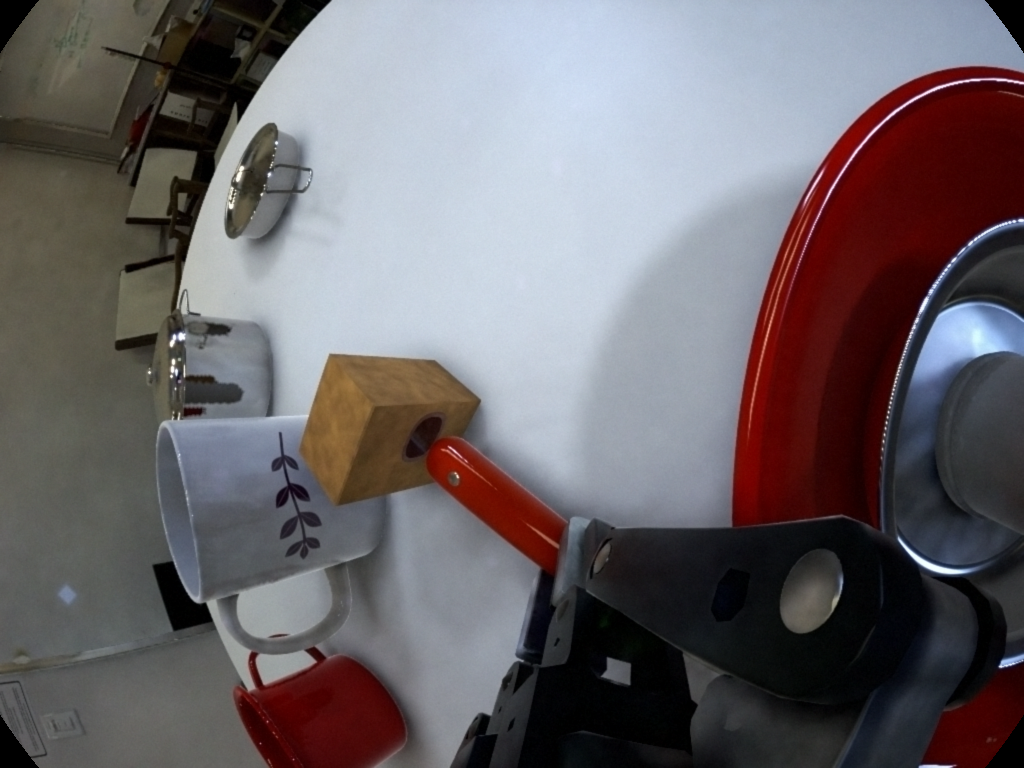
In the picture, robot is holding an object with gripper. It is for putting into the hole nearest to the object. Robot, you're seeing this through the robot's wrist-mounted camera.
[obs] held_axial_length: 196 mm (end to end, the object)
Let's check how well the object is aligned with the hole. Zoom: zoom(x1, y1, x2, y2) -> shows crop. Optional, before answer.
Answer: zoom(350, 360, 570, 580)
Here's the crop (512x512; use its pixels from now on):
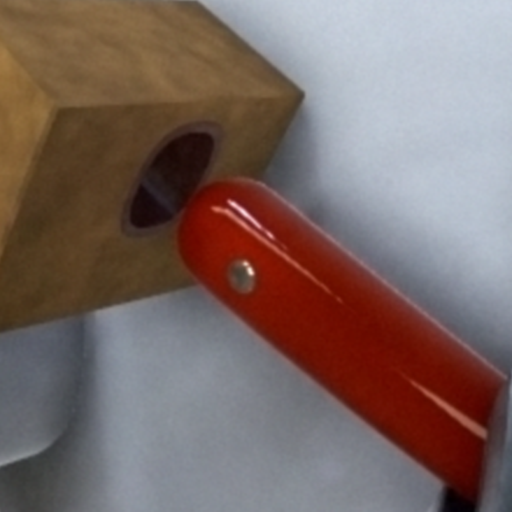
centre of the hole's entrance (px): [171, 181]
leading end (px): [196, 205]
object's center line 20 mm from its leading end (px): [287, 281]
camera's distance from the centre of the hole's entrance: 15.3 cm
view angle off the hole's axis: 59°
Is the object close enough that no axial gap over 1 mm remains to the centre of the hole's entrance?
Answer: no
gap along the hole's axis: 6 mm
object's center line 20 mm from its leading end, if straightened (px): [283, 291]
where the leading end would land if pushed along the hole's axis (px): [172, 180]
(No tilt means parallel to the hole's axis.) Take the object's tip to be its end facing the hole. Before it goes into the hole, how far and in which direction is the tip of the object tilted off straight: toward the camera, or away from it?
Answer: 4° away from the camera
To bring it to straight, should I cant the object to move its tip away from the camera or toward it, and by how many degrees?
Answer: Tip toward the camera, 4°
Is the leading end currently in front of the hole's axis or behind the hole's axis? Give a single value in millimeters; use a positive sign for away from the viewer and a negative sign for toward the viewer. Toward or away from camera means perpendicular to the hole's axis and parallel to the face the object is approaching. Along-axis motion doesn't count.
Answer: 0
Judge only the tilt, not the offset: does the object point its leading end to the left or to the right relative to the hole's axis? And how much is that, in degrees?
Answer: 4° left
